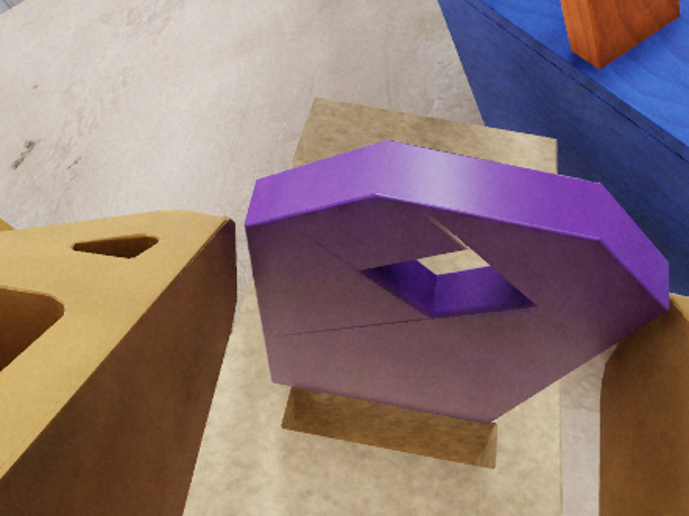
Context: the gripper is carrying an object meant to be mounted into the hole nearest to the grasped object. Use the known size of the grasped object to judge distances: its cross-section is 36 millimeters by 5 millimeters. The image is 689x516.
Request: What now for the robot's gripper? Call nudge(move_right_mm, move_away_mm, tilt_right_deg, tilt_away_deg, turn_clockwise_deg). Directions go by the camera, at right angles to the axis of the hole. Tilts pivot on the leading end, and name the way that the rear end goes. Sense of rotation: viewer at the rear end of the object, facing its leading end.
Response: nudge(2.9, 2.9, -4, 14, 1)
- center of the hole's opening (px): (390,425)
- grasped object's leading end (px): (382,389)
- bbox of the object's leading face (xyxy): [270, 353, 492, 425]
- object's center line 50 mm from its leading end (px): (450,263)
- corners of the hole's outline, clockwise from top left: (292,383), (497,423), (495,469), (280,428)
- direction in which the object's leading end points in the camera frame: [-0.10, 0.36, 0.93]
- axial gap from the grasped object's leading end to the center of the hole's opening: 18.7 mm
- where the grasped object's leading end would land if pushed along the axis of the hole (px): (372,435)
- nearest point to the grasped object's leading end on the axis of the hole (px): (403,378)
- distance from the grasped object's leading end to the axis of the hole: 4.1 mm
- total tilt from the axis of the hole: 14 degrees
